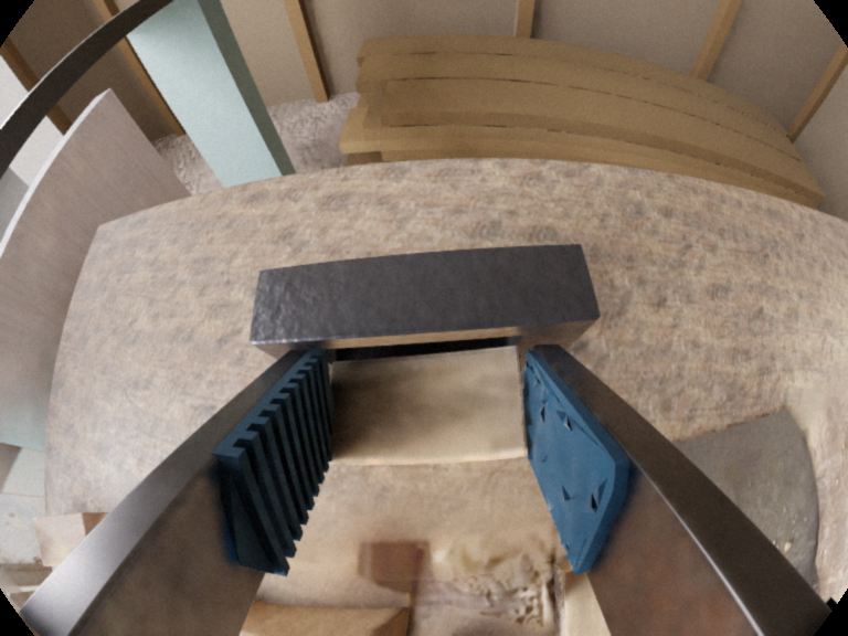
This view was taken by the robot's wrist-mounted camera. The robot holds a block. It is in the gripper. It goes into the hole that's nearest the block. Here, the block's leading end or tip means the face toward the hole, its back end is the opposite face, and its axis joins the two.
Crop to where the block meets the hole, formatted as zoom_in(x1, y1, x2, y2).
zoom_in(280, 176, 740, 636)
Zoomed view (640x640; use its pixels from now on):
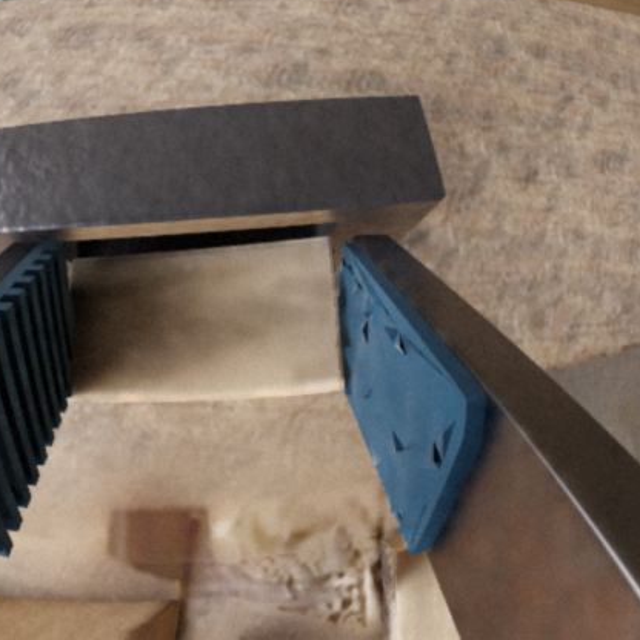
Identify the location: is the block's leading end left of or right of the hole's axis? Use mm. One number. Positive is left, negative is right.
-2
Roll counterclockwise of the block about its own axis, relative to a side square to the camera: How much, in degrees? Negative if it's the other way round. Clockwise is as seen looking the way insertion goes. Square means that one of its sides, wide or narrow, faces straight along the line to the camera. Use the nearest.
10
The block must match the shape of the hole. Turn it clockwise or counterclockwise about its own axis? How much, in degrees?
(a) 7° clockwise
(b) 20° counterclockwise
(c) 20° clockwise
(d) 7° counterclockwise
a
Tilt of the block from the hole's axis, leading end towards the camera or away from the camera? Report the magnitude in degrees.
away, 1°
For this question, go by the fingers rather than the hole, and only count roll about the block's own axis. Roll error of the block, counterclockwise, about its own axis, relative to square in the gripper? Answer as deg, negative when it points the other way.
10
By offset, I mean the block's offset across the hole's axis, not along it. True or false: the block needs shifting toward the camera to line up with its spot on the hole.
True
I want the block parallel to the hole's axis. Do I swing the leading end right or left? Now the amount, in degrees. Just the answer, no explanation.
left, 1°
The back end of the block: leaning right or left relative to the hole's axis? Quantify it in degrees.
left, 1°
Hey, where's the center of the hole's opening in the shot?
[193, 248]
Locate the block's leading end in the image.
[203, 258]
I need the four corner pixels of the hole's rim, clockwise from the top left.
[44, 242], [338, 221], [320, 251], [77, 268]
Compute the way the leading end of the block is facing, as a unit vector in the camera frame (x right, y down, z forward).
[-0.04, -0.92, 0.39]
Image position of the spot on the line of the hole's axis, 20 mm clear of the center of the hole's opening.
[198, 366]
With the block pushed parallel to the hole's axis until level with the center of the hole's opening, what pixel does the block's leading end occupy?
[203, 252]
